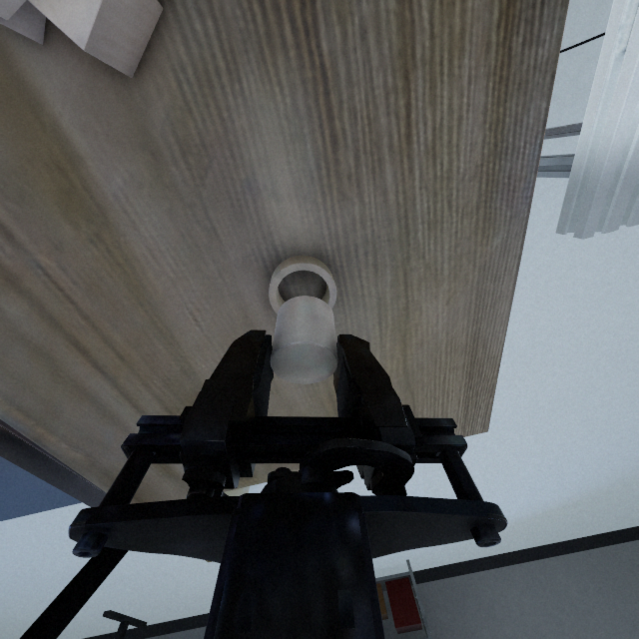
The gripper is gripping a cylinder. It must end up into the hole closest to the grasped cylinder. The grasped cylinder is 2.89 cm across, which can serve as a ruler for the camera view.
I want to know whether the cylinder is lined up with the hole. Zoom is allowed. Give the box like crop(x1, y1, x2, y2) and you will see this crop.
crop(220, 220, 380, 380)
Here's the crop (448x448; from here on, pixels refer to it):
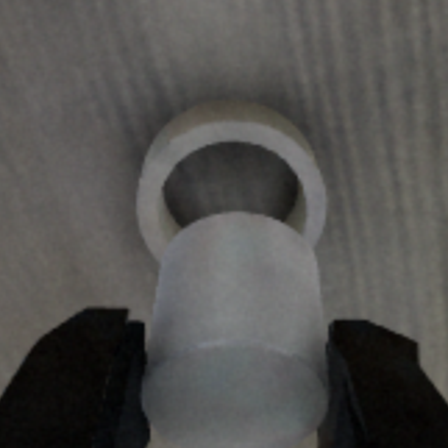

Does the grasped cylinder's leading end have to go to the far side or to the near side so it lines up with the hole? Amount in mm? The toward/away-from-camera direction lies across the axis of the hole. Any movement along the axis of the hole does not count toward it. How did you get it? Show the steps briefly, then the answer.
Leading end at (239, 274), hole at (232, 213)
Gap along the axis ≈ 25.3 mm
Pushed straight in, it lands at (234, 215)
Its miss has a component of 2.2 px to the far side
Scale that way ≈ 4.21 px/mm
Offset = 2.2 / 4.21 = 0.5 mm
Answer: 0.5 mm to the near side

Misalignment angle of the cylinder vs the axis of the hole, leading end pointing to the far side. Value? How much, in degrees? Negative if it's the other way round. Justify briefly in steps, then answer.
If it were straight, the cylinder would be seen about 30° from end-on
It's seen about 42° from end-on
Its rear end leans 42 - 30 = 12° to the far side, so its leading end points to the near side
Answer: -12

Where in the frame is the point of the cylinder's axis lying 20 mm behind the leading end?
(237, 356)

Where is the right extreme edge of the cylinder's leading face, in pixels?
(317, 272)

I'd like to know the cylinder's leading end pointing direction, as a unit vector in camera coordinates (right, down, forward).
[-0.02, -0.67, 0.74]
